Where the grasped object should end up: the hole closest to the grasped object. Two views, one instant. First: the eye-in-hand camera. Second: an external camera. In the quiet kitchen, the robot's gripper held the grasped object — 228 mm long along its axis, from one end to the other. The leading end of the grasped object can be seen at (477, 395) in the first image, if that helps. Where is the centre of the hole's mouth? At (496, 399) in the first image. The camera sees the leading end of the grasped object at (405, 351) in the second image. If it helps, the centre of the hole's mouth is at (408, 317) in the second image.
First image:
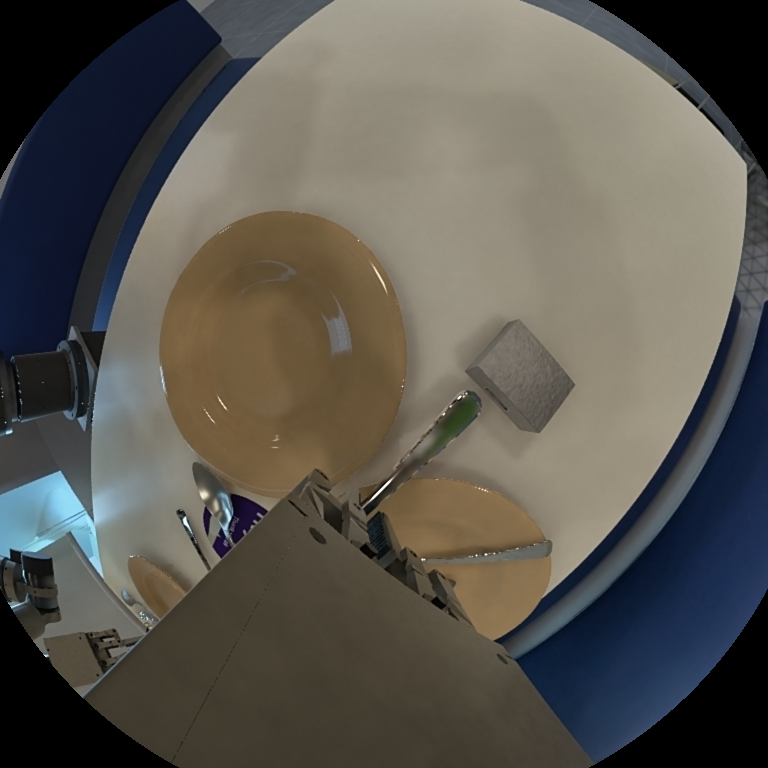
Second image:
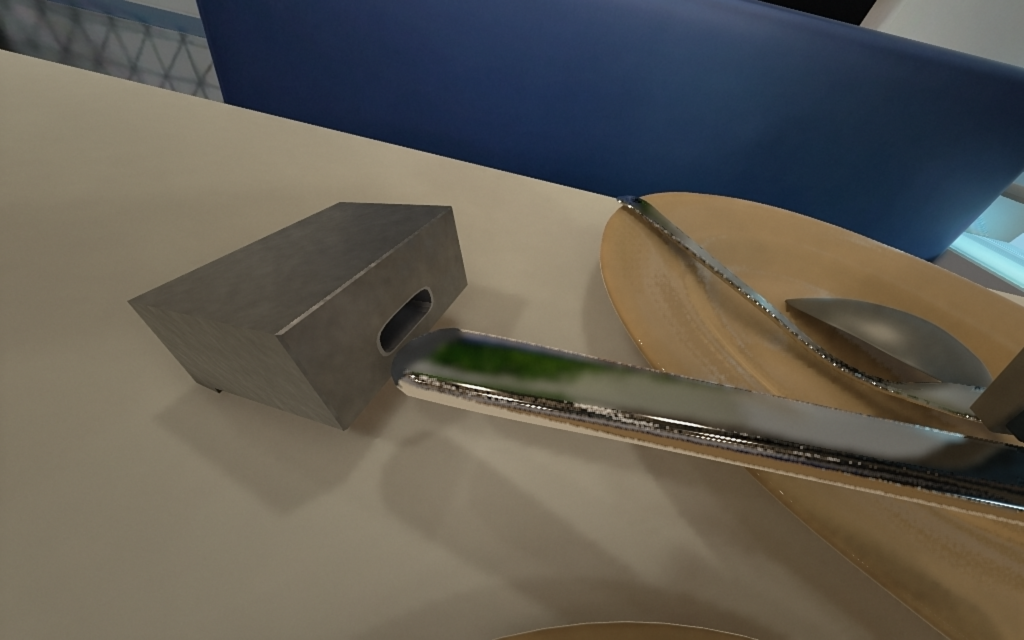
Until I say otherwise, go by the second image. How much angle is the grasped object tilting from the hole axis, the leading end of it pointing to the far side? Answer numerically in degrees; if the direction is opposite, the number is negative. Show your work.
Leading end at (405, 351)
50 mm back along its center line: (667, 408)
If it were straight, that would be at (667, 407)
The difference has a component of 0.9 px to the near side
At about 1.22 px/mm, that's 0.9 / 1.22 = 0.7 mm
Its back end leans asin(0.7 / 50) = 1° that way, so its leading end points to the far side
=> 1
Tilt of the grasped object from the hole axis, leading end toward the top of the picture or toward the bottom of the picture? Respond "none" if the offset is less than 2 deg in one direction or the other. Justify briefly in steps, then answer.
Leading end at (405, 351)
50 mm back along its center line: (667, 408)
If it were straight, that would be at (667, 407)
The difference has a component of 1.0 px toward the bottom of the picture
At about 6.44 px/mm, that's 1.0 / 6.44 = 0.2 mm
Its back end leans asin(0.2 / 50) = 0° that way
=> none
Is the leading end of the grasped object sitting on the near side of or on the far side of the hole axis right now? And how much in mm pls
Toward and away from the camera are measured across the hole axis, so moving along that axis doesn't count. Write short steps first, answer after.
The second image: leading end at (405, 351), hole at (408, 317)
The first image: leading end at (477, 395), hole at (496, 399)
Let g be the gap along the axis, d the offset away from the second image's camera, and s the offset downward in the second image
s ≈ 7.6 mm
In the second image it looks 0.8 mm out along the axis: 0.8 g + 0.59 d - 0.03 s = 0.8
In the first image it looks 6.4 mm out along the axis: 0.96 g + 0.25 d + 0.13 s = 6.4
Solving: g = 8.0 mm, d = -9.1 mm
=> 9.1 mm to the near side
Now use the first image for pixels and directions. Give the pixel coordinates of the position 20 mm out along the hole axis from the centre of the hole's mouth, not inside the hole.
(476, 422)
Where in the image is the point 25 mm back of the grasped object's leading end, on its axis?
(449, 424)
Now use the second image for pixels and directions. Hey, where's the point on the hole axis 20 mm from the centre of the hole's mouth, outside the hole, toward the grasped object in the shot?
(481, 330)
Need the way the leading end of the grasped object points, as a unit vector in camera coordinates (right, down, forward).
[-0.93, -0.15, 0.33]
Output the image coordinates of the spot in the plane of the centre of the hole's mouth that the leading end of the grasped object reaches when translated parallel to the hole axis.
(374, 345)
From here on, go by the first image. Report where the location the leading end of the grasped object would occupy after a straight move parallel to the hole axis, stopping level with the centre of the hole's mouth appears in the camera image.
(485, 386)
